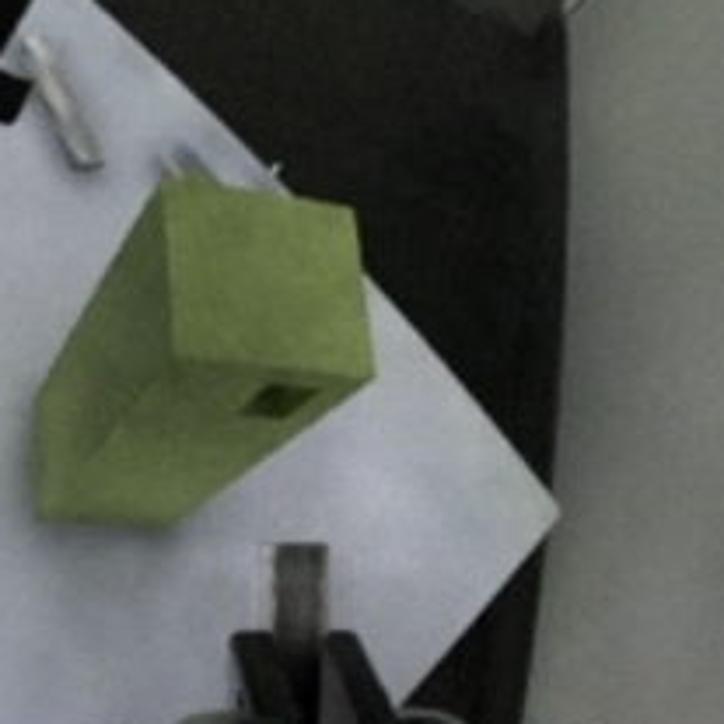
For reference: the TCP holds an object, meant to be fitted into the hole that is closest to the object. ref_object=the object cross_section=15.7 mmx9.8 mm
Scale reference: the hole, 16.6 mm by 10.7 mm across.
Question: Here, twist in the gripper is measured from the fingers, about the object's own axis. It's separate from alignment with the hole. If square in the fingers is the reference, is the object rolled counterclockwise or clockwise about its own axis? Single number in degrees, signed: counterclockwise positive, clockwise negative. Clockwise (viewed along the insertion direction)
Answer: -8

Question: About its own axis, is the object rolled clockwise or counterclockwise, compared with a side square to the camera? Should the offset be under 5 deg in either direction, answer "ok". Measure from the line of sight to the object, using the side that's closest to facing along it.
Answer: clockwise

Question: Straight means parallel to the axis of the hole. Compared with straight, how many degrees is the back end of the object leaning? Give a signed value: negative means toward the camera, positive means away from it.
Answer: +10°

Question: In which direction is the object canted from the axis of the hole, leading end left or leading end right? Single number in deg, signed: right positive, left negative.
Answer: 5

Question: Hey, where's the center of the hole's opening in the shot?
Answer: (277, 402)

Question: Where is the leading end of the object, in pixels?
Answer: (289, 542)

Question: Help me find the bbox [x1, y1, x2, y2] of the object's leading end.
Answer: [251, 540, 330, 544]

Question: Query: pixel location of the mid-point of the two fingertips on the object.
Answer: (290, 680)

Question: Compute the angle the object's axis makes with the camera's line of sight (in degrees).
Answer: 88 deg

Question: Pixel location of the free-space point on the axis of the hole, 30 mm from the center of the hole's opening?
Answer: (290, 561)

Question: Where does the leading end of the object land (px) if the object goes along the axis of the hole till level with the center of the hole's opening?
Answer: (277, 402)

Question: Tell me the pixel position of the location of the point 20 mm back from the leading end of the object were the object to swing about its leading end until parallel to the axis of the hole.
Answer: (297, 655)

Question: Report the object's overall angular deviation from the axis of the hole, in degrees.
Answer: 11 deg
